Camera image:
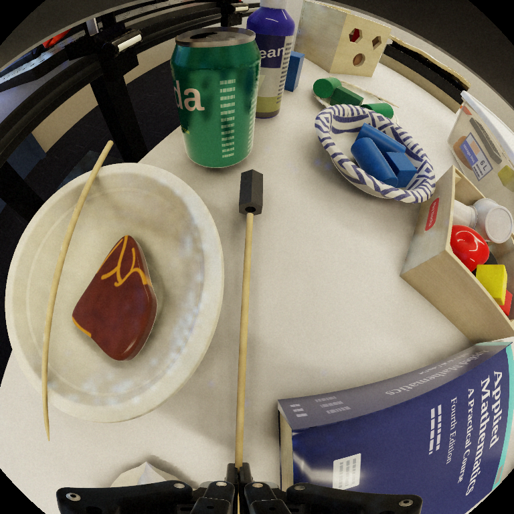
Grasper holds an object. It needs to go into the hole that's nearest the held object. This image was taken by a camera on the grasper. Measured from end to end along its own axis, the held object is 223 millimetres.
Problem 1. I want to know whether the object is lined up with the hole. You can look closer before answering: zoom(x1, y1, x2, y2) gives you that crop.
zoom(190, 180, 290, 280)
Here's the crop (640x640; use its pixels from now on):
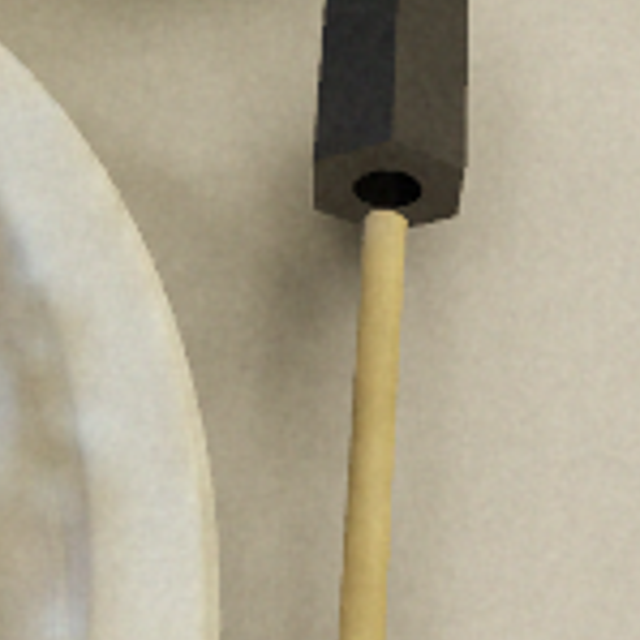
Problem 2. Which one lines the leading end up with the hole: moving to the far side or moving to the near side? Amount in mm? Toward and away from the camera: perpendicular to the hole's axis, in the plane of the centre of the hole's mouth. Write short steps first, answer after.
Leading end at (385, 219), hole at (387, 189)
Gap along the axis ≈ 6.2 mm
Pushed straight in, it lands at (387, 171)
Its miss has a component of 17.6 px to the near side
Scale that way ≈ 5.05 px/mm
Offset = 17.6 / 5.05 = 3.5 mm
Answer: 3.5 mm to the far side
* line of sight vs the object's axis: 57°
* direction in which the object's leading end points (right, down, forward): [0.04, -0.93, 0.37]
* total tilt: 1°
